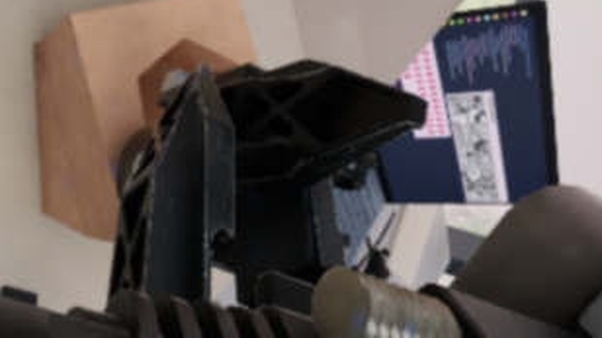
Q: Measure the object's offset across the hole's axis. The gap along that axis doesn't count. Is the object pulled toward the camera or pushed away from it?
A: pulled

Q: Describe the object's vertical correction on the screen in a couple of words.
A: Move it up

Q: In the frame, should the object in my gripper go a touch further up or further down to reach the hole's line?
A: up
